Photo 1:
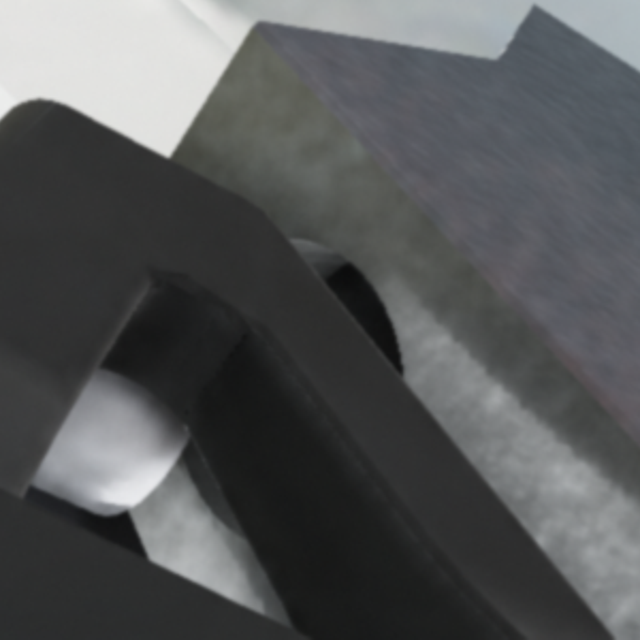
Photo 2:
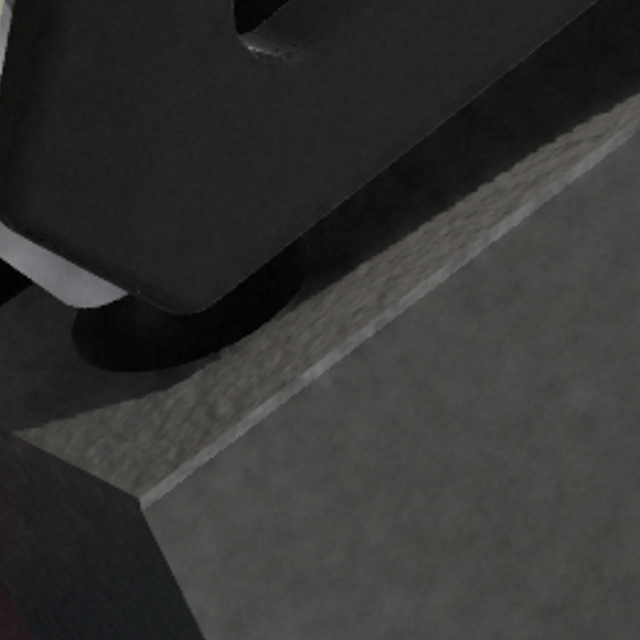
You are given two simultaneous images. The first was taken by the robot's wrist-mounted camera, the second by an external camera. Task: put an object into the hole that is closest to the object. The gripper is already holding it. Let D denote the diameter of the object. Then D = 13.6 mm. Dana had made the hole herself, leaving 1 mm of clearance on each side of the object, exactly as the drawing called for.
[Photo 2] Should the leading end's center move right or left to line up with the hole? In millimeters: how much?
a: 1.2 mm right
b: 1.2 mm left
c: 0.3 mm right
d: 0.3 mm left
a

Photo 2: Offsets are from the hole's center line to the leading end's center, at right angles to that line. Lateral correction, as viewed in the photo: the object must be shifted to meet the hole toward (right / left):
Right

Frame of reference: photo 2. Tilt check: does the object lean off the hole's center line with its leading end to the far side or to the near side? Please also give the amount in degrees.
Far side, 9 degrees

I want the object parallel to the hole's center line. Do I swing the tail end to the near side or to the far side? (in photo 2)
Far side

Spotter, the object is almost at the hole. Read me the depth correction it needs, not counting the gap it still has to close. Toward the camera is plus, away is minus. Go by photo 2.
-1.6 mm

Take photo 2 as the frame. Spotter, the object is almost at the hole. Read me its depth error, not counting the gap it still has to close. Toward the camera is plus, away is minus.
+1.6 mm

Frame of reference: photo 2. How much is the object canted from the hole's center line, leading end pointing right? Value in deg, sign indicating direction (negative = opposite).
25

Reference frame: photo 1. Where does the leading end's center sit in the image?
(147, 381)

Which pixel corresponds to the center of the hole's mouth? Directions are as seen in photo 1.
(284, 393)

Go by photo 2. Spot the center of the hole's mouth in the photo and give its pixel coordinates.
(191, 294)

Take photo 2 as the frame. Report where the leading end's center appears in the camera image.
(128, 206)

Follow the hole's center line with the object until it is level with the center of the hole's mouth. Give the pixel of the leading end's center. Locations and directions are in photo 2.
(178, 314)

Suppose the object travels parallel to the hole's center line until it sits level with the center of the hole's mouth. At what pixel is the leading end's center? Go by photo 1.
(254, 384)

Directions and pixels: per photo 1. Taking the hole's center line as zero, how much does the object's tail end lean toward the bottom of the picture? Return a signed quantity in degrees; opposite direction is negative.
-19

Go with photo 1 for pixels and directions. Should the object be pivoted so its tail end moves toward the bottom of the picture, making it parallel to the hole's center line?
Yes
